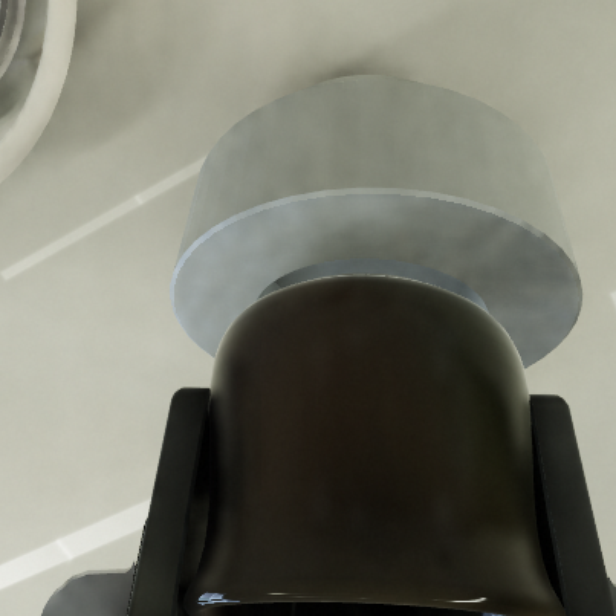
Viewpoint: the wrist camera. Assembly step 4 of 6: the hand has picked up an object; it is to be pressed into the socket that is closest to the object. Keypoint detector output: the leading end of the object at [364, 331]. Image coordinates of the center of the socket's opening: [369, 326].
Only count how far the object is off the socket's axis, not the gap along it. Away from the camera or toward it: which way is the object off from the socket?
toward
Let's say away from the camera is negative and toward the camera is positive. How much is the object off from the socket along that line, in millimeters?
+22.8 mm
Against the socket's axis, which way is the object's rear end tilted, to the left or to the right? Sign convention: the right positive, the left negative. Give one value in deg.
+1
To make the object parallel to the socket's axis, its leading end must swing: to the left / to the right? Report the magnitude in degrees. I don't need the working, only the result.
1° right
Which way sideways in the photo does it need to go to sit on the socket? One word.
right
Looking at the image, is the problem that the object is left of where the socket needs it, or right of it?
It's left of it.
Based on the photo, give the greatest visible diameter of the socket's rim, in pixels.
236
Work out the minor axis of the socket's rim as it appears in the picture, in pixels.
116
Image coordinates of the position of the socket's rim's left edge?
[254, 324]
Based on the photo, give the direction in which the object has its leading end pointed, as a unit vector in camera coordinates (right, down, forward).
[0.04, -0.79, 0.62]
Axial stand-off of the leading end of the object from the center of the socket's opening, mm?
13.9 mm
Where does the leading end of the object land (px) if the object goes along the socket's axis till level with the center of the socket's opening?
[364, 272]
